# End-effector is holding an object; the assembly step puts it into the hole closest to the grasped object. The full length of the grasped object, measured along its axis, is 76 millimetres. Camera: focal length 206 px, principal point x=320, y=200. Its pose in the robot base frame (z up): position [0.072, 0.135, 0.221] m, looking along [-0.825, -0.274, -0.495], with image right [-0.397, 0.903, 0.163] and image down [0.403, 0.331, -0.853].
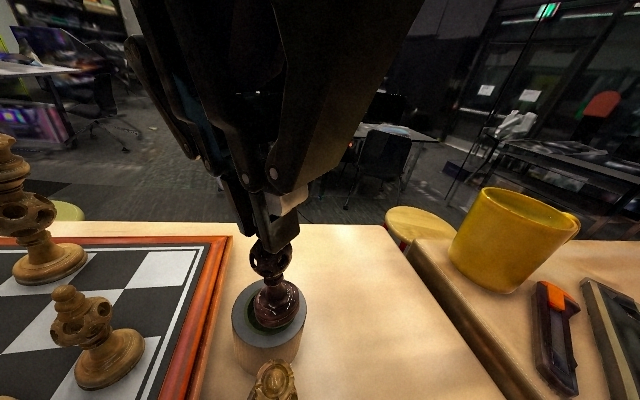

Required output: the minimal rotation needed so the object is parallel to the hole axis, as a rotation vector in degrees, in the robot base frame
[-11, 0, 0]
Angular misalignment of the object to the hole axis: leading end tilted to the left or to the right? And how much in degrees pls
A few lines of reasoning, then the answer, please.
Leading end at x=277, y=306
30 mm back along its center line: x=272, y=274
If it were straight, that would be at x=280, y=277
The difference has a component of 8.1 px to the left
At about 1.63 px/mm, that's 8.1 / 1.63 = 5.0 mm
Its back end leans asin(5.0 / 30) = 10° that way, so its leading end points to the right
So: 10 deg right
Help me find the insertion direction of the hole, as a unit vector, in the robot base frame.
[0.00, 0.00, -1.00]
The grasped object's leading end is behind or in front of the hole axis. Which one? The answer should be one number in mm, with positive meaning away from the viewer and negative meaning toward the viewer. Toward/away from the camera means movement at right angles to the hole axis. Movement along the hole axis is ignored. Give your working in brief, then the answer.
Leading end at x=277, y=306, hole at x=270, y=307
Gap along the axis ≈ 5.7 mm
Pushed straight in, it lands at x=277, y=311
Its miss has a component of 4.3 px toward the viewer
Scale that way ≈ 1.37 px/mm
Offset = 4.3 / 1.37 = 3.1 mm
So: -3.1
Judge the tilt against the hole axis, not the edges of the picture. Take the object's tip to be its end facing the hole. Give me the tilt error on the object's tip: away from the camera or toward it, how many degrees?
Toward the camera, 6°
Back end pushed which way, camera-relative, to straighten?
Toward the camera.
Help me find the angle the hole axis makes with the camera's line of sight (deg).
32
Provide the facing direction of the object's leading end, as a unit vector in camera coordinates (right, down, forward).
[0.01, 0.91, 0.43]
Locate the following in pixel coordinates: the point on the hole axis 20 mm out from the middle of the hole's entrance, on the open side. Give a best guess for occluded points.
x=272, y=289
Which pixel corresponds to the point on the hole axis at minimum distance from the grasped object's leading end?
x=271, y=302
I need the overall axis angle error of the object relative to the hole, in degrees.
11
